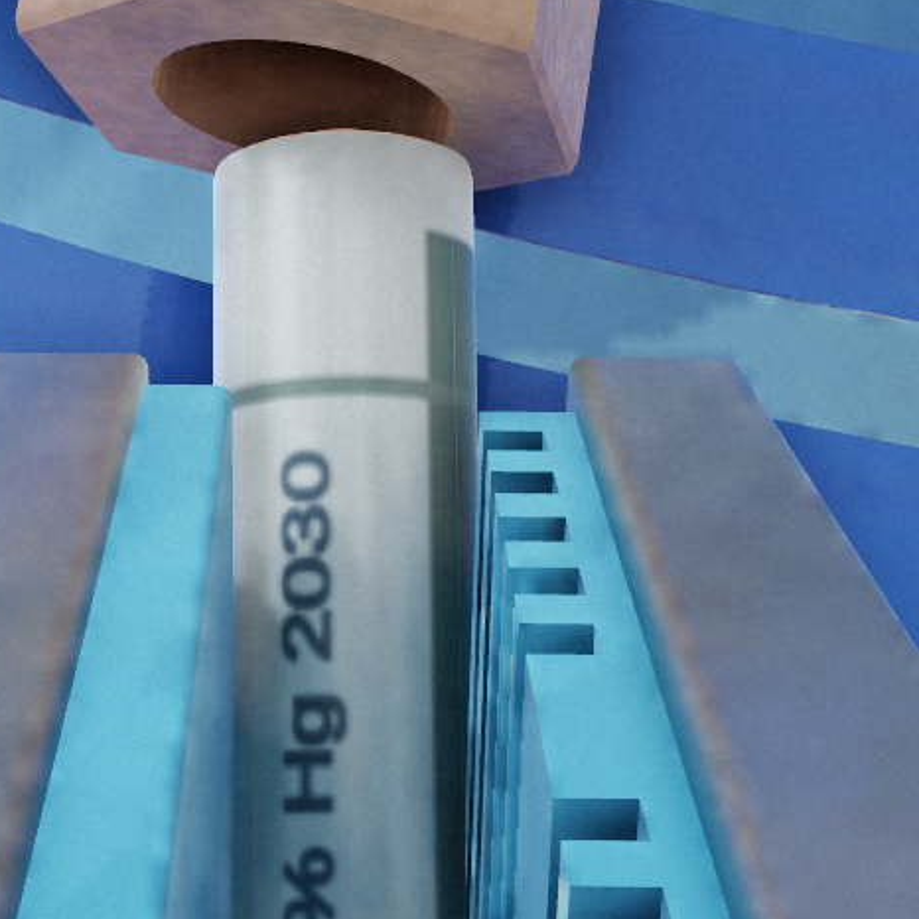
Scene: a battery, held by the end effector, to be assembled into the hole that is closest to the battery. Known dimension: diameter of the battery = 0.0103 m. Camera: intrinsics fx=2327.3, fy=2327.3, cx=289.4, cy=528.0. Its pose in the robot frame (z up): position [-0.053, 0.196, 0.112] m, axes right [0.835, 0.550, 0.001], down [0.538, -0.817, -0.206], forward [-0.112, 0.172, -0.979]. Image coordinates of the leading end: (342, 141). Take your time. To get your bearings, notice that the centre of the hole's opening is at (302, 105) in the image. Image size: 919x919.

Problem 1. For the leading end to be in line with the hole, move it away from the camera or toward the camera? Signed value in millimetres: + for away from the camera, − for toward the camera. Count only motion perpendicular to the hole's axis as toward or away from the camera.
-1.7
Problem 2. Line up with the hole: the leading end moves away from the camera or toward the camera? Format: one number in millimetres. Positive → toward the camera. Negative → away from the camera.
1.7
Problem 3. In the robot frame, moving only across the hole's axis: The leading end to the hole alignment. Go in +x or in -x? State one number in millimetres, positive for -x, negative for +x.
1.6
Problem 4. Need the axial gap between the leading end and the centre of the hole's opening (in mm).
0.5 mm
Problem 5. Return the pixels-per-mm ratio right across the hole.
25.6
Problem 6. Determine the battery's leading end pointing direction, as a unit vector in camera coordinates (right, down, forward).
[-0.01, -0.99, 0.15]
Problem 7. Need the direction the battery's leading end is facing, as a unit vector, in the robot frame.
[-0.56, 0.83, 0.05]
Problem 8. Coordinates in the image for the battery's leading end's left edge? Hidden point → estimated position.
(214, 140)
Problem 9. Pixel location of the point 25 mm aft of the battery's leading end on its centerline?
(349, 772)
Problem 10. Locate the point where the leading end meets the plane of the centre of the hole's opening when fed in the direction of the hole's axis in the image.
(344, 129)
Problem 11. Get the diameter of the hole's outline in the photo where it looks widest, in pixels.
304 px
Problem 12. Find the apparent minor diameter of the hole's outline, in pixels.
115 px
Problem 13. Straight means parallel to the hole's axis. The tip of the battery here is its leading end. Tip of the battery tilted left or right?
Left
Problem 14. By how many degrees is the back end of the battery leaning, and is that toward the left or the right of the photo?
9°, toward the right.
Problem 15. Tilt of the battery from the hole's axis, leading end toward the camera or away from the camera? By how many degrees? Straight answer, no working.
toward, 3°
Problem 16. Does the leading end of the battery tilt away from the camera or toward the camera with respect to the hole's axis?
toward
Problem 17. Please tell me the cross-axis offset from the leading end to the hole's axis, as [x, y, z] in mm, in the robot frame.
[-1.6, -0.7, 1.8]
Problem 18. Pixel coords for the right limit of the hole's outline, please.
(452, 130)
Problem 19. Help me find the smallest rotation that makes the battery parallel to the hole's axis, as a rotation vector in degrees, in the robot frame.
[-3, -1, -9]
